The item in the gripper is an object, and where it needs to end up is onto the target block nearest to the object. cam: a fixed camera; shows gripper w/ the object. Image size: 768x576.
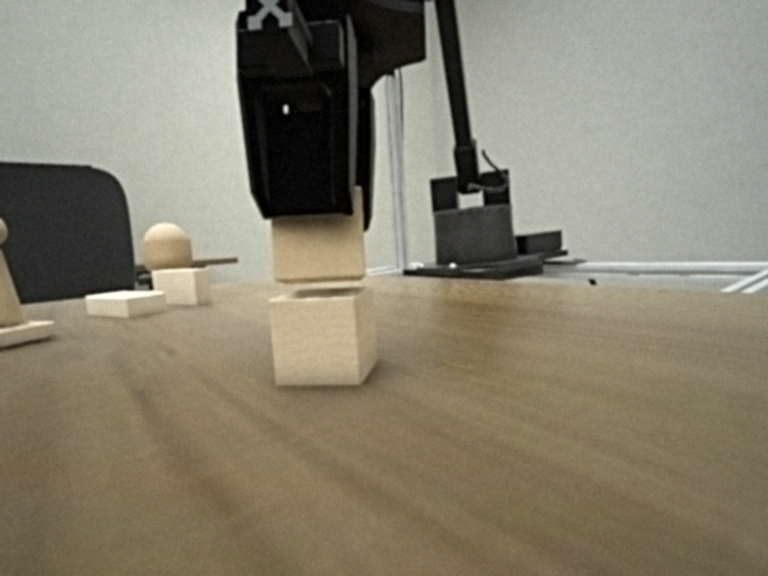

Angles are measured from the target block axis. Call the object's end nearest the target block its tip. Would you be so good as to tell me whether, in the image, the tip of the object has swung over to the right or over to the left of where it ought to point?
It has swung 2° over to the left.

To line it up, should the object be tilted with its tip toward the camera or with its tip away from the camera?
Tilt it 7° with its tip away from the camera.
